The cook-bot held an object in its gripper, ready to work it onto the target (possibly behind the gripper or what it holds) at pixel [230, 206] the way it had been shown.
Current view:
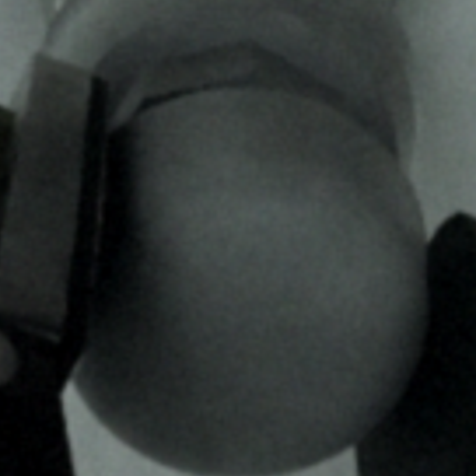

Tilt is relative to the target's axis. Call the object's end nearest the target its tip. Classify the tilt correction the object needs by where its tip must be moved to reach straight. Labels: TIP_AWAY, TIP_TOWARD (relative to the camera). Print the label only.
TIP_AWAY
